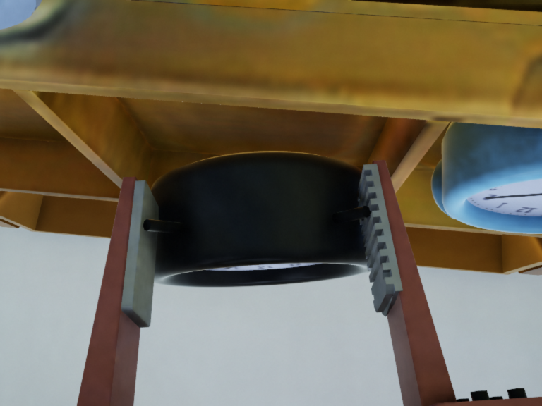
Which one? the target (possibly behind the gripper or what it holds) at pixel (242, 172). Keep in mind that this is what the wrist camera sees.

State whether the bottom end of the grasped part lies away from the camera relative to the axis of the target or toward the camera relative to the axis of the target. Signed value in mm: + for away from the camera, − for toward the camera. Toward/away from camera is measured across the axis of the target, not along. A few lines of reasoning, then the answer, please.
Leading end at [259, 183], target at [242, 172]
Gap along the axis ≈ 7.2 mm
Pushed straight in, it lands at [261, 166]
Its miss has a component of 8.4 px toward the camera
Scale that way ≈ 0.82 px/mm
Offset = 8.4 / 0.82 = 10.2 mm
=> -10.2

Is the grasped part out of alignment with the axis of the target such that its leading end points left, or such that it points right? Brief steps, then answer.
Leading end at [259, 183]
30 mm back along its center line: [263, 257]
If it were straight, that would be at [251, 257]
The difference has a component of 12.1 px right
At about 2.6 px/mm, that's 12.1 / 2.6 = 4.7 mm
Its back end leans asin(4.7 / 30) = 9° that way, so its leading end points left
=> Left
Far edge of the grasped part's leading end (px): [254, 207]
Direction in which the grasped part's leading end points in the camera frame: [-0.06, -0.97, 0.25]
